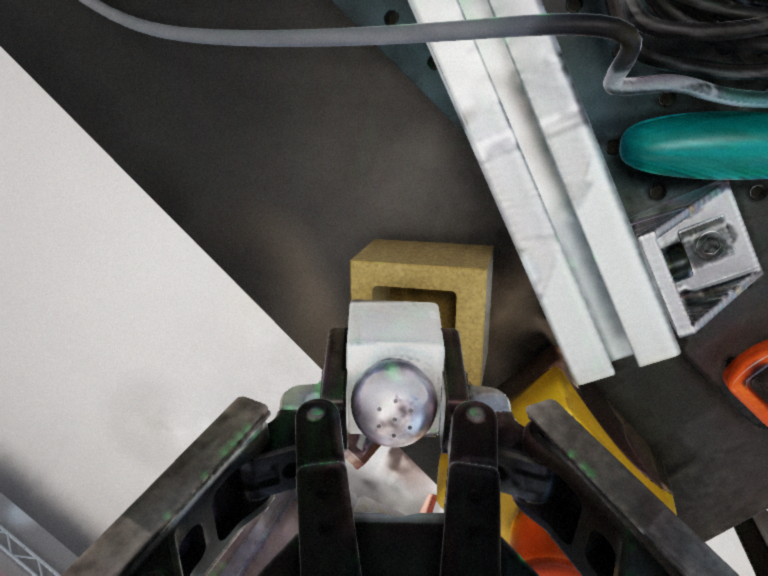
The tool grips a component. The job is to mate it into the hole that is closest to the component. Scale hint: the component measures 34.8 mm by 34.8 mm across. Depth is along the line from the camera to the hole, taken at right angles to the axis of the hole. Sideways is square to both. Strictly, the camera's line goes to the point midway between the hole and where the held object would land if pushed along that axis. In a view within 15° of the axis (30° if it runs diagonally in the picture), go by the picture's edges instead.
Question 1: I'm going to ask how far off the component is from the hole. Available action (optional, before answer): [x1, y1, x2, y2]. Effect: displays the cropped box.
[250, 210, 540, 500]
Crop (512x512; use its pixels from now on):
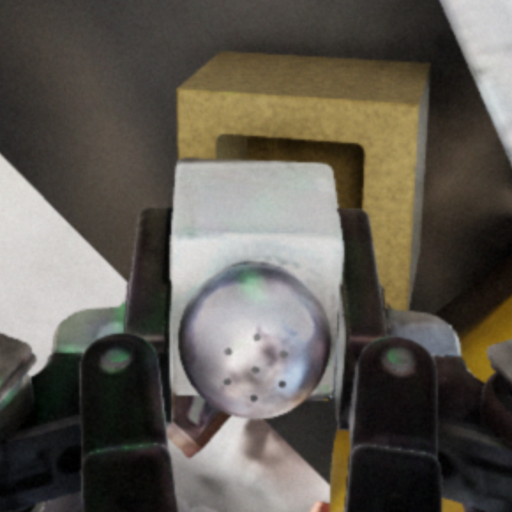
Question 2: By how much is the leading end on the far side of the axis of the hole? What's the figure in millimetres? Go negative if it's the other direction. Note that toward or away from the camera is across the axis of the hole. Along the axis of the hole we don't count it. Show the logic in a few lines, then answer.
Leading end at (251, 234), hole at (288, 209)
Gap along the axis ≈ 16.0 mm
Pushed straight in, it lands at (266, 209)
Its miss has a component of 11.0 px further from the camera
Scale that way ≈ 3.82 px/mm
Offset = 11.0 / 3.82 = 2.9 mm
Answer: 2.9
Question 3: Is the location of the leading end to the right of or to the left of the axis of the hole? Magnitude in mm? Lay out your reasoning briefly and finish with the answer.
Leading end at (251, 234), hole at (288, 209)
Gap along the axis ≈ 16.0 mm
Pushed straight in, it lands at (266, 209)
Its miss has a component of 18.8 px to the left
Scale that way ≈ 4.19 px/mm
Offset = 18.8 / 4.19 = 4.5 mm
Answer: 4.5 mm left
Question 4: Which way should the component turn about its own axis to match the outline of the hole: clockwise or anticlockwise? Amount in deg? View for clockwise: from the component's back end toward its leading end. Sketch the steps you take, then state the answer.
Across its leading end, its midline runs from (174, 231) to (328, 238)
Matched to the hole, that would run from (174, 233) to (328, 236)
So it's rolled about 1° clockwise
Answer: 1° anticlockwise
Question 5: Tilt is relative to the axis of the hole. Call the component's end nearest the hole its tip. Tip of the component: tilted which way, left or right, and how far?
8° to the left
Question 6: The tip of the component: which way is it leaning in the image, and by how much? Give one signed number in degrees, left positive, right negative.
8°
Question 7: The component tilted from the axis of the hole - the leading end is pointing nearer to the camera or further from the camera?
further
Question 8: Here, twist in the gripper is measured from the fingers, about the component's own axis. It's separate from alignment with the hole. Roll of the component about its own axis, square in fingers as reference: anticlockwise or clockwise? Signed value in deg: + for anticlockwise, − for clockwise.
-2
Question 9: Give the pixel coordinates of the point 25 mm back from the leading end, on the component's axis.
(252, 266)
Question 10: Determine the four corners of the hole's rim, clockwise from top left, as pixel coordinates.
(215, 133), (365, 143), (359, 284), (216, 269)
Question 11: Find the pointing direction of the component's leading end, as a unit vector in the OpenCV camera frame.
[0.01, -0.16, 0.99]
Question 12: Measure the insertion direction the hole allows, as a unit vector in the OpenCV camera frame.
[0.24, -0.29, 0.93]
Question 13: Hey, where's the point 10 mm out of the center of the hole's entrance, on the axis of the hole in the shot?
(279, 224)
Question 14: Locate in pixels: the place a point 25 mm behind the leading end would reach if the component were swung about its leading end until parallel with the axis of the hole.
(223, 281)
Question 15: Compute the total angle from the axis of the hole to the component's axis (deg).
16
